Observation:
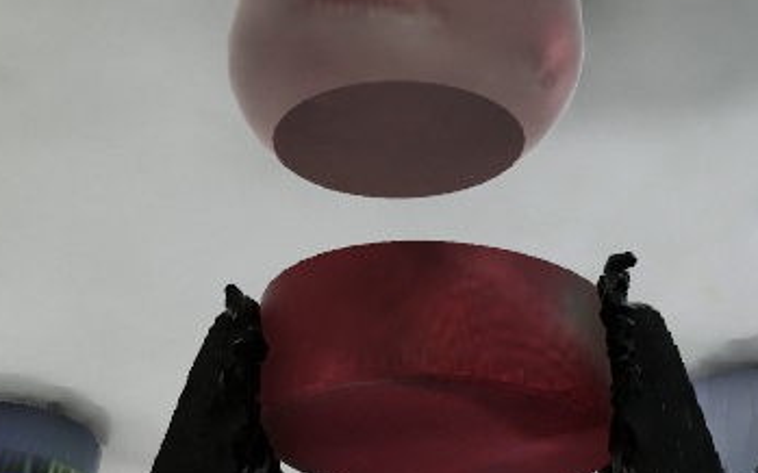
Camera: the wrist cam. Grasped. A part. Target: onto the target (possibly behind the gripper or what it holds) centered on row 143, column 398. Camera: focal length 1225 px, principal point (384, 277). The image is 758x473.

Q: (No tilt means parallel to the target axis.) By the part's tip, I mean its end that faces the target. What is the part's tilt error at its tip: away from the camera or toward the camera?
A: The tip is off by 4° toward the camera.
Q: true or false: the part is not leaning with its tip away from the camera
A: true
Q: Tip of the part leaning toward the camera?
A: Yes
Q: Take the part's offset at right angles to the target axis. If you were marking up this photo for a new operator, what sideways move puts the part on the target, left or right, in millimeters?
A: Left, 5 mm
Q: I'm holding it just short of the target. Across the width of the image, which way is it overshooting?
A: To the right.
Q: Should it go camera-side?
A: No.
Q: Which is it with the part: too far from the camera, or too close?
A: Too close to the camera, 2 mm.
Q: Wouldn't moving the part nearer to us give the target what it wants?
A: No
